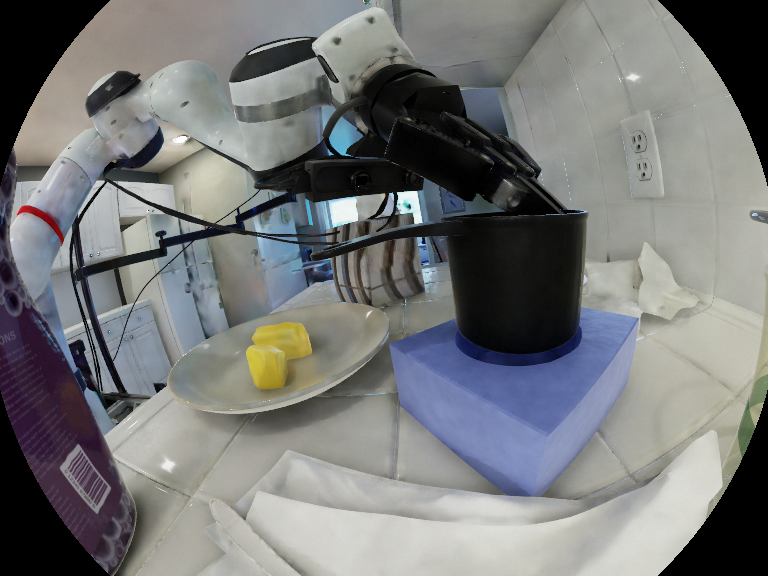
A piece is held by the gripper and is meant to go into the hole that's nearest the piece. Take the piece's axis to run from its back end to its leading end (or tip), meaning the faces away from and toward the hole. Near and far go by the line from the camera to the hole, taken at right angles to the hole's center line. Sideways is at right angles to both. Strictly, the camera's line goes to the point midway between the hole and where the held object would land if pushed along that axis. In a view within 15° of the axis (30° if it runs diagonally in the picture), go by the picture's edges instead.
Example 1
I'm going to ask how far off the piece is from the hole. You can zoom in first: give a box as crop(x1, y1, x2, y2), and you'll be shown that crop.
crop(350, 180, 610, 440)
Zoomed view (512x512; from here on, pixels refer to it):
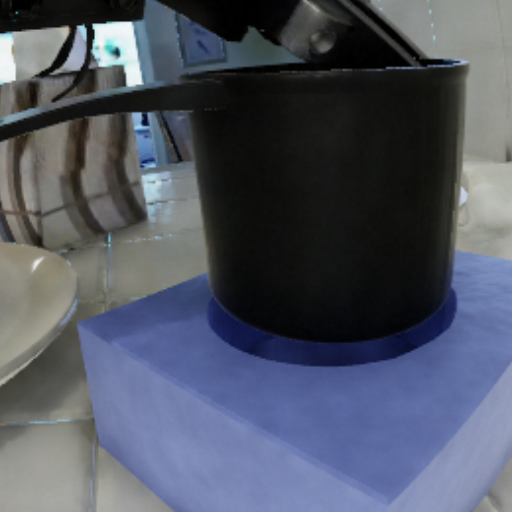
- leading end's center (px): [330, 288]
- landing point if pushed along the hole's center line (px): [330, 299]
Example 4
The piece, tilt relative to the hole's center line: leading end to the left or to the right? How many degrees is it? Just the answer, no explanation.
2.7° left
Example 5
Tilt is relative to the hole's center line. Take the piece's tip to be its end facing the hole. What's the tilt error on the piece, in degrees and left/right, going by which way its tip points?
2.7° left
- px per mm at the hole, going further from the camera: 1.5
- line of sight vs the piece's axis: 65.9°
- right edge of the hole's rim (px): [457, 294]
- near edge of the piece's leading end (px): [330, 349]
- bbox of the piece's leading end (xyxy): [216, 248, 444, 349]
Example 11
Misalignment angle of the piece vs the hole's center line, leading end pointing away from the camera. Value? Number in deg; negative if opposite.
+0.8
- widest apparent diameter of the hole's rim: 251 px
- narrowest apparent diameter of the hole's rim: 111 px
